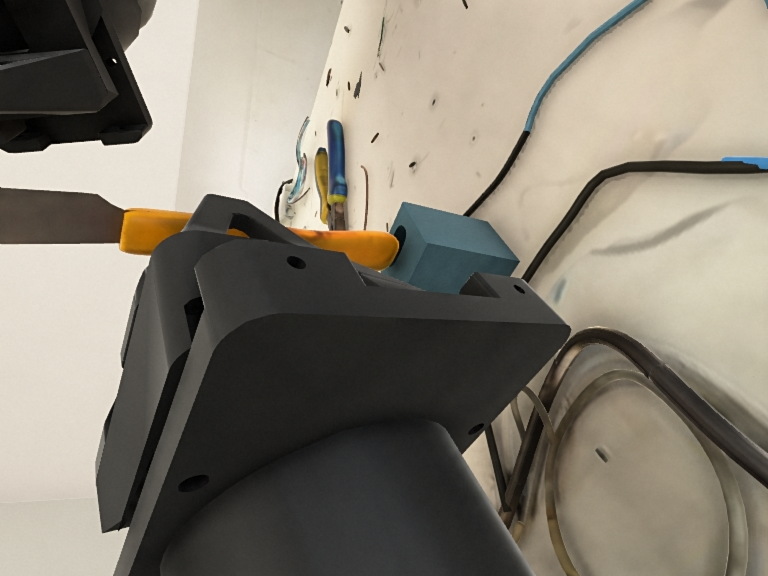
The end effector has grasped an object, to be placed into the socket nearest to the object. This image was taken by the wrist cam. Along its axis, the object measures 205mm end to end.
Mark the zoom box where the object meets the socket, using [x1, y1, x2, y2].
[310, 180, 470, 340]
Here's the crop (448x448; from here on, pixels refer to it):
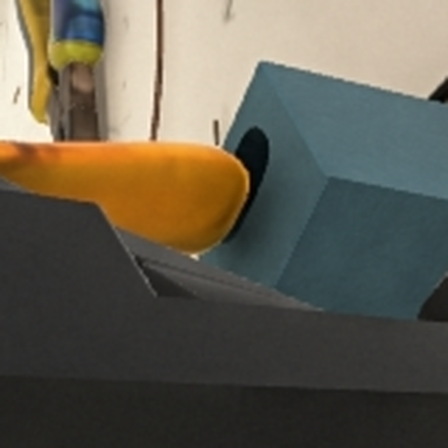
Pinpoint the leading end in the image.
(228, 204)
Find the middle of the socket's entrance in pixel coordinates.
(239, 185)
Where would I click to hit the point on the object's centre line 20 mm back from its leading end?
(127, 196)
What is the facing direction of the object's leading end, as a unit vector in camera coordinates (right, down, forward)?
[0.75, 0.00, 0.67]
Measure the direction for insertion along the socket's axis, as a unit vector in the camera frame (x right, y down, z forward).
[0.90, 0.13, 0.42]
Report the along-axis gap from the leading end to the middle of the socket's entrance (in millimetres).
1.3 mm
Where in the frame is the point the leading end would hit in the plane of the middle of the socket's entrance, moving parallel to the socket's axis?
(236, 205)
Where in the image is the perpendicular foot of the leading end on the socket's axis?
(231, 184)
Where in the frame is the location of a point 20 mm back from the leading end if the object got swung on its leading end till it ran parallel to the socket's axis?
(108, 182)
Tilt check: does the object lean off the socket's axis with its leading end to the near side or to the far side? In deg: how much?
Far side, 18°
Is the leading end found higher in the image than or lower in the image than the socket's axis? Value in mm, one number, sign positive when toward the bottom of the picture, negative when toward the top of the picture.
3.2
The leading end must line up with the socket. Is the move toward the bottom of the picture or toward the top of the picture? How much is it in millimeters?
Up, 3.2 mm
